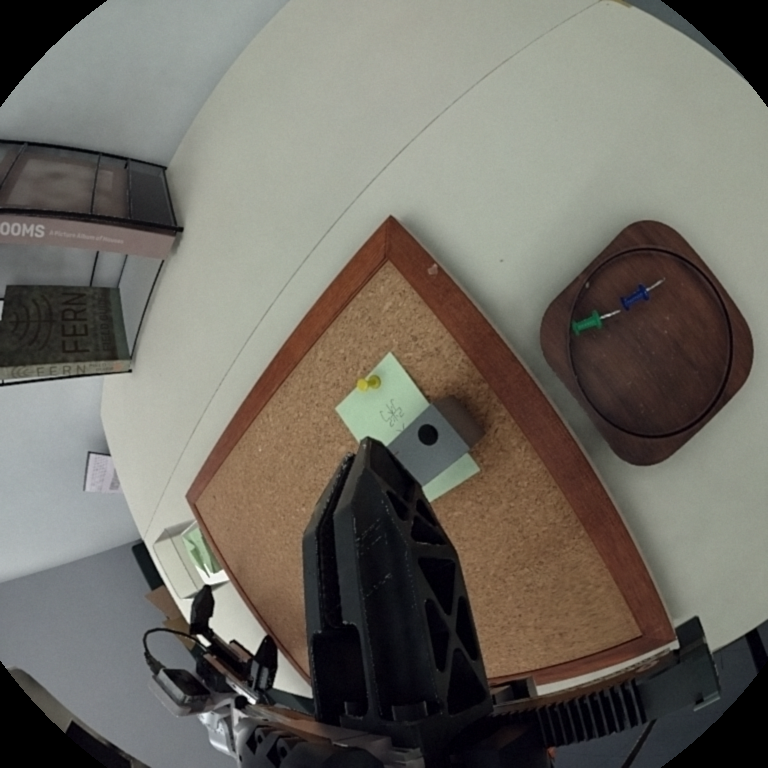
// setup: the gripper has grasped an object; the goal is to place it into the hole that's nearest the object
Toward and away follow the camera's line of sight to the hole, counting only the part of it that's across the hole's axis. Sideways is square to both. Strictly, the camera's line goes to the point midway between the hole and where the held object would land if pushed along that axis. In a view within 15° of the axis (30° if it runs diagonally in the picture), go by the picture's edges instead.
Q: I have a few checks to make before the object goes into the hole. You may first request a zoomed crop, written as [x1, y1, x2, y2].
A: [370, 370, 470, 470]
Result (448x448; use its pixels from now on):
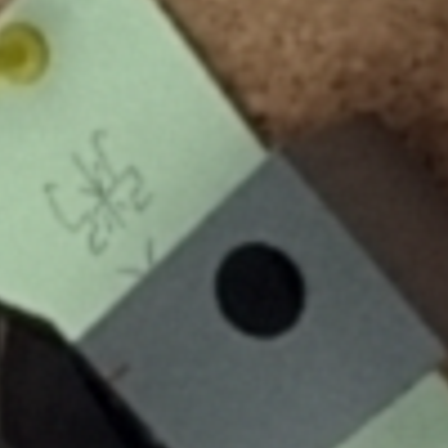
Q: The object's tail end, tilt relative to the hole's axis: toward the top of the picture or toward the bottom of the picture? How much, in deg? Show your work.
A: Leading end at (131, 365)
10 mm back along its center line: (62, 406)
If it were straight, that would be at (63, 403)
The difference has a component of 2.6 px toward the bottom of the picture
At about 14.04 px/mm, that's 2.6 / 14.04 = 0.2 mm
Its tail end leans asin(0.2 / 10) = 1° that way, so its leading end points toward the top of the picture
Answer: Down, 1 degree
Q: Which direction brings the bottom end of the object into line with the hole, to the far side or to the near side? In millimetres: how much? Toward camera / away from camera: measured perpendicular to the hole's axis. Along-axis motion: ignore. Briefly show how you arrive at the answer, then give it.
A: Leading end at (131, 365), hole at (259, 291)
Gap along the axis ≈ 28.6 mm
Pushed straight in, it lands at (277, 280)
Its miss has a component of 21.3 px to the near side
Scale that way ≈ 9.5 px/mm
Offset = 21.3 / 9.5 = 2.2 mm
Answer: Far side, 2.2 mm
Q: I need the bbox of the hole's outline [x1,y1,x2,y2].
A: [213, 241, 306, 339]
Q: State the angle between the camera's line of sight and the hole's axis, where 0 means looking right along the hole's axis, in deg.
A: 28 degrees
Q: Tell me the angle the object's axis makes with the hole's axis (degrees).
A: 1 degree
